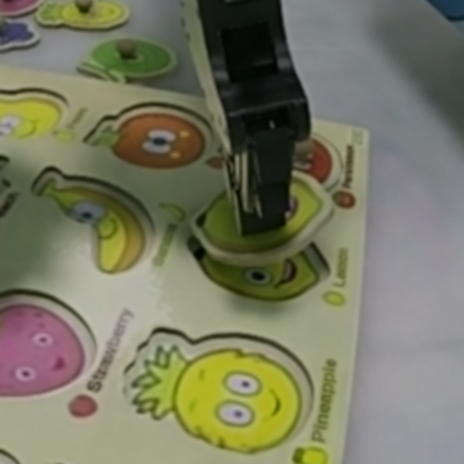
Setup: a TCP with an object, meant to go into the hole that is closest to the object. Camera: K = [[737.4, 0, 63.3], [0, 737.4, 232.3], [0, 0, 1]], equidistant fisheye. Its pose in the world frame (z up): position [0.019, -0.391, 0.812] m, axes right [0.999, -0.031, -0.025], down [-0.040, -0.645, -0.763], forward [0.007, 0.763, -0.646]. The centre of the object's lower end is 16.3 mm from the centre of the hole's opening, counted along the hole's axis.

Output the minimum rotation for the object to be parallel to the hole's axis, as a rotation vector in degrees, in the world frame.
[1, 25, 0]

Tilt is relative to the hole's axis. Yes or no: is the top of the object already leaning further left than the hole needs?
yes

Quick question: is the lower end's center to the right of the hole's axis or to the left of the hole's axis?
left

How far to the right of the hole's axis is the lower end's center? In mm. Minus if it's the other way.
-1

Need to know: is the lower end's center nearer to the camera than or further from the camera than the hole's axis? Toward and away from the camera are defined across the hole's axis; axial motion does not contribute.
further

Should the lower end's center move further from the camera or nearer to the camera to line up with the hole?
nearer

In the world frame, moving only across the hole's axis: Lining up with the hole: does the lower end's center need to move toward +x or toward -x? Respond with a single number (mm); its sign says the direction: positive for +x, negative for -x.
1

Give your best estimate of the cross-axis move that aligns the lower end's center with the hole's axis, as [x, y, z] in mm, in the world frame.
[0.5, -2.9, 0.0]

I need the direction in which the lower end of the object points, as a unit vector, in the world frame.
[0.43, -0.01, -0.90]
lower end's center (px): [262, 219]
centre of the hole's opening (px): [259, 255]
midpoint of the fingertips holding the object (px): [257, 212]
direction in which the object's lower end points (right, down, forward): [0.45, 0.68, 0.58]
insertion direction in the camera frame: [0.03, 0.76, 0.65]
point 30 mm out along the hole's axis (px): [271, 195]
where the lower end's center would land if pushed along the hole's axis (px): [256, 250]
